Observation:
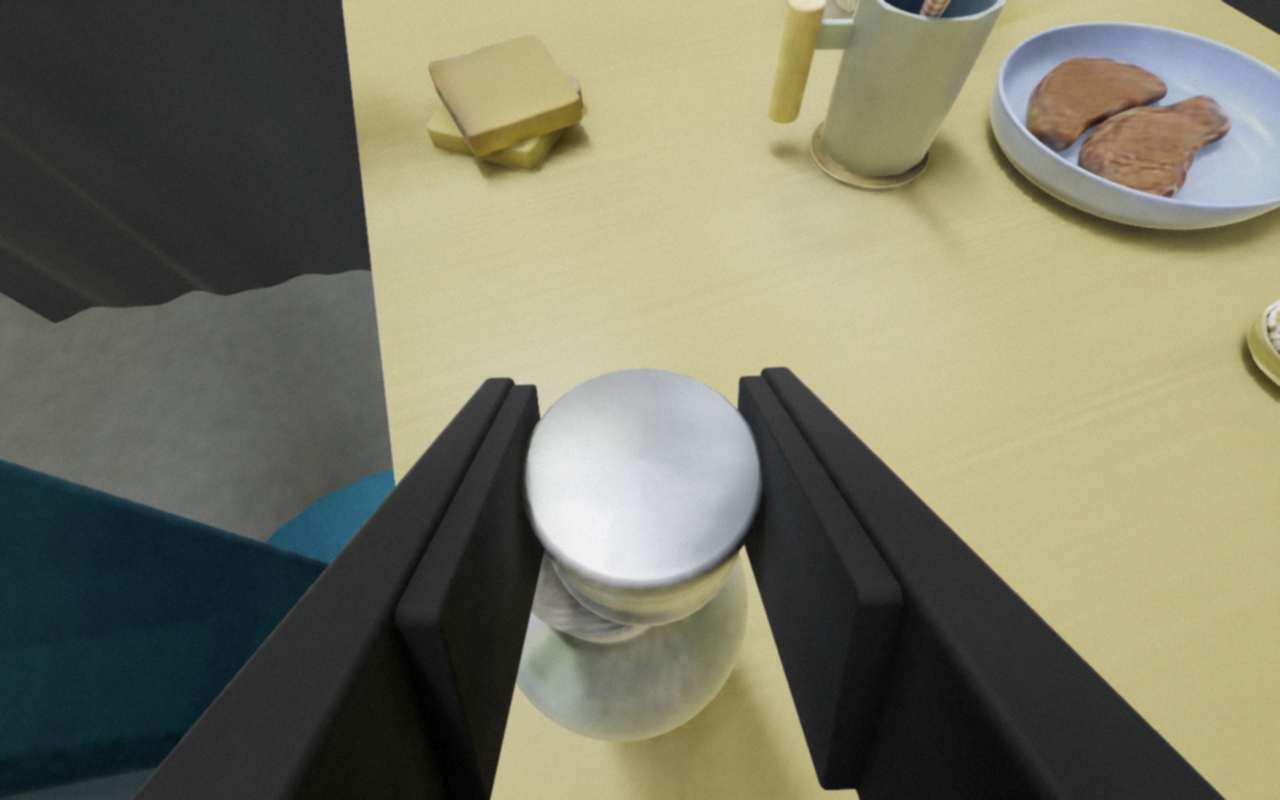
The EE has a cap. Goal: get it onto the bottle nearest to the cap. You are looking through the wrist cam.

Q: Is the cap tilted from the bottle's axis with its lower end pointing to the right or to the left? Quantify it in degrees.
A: Left, 1 degree
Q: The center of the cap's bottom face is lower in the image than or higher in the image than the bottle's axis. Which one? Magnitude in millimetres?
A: Higher, 1.7 mm
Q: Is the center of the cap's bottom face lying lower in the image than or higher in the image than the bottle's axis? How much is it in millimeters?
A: Higher, 1.7 mm
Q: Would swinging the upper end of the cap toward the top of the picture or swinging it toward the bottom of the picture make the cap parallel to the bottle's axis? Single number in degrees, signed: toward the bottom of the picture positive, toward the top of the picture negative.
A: +6
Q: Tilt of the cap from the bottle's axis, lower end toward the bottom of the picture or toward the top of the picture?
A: Down
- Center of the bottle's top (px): [594, 541]
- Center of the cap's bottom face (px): [643, 526]
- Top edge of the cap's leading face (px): [643, 443]
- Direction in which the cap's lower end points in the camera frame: [0.02, 0.55, 0.83]
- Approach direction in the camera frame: [0.04, 0.46, 0.89]
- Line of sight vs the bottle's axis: 14 degrees
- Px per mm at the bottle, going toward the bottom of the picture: 6.5
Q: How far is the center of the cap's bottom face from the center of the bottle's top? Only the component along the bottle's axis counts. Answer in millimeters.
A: Can't tell exactly from nearly end-on: roughly 0 to 5 mm. A side view would settle it.
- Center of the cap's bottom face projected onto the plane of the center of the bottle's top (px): [643, 529]
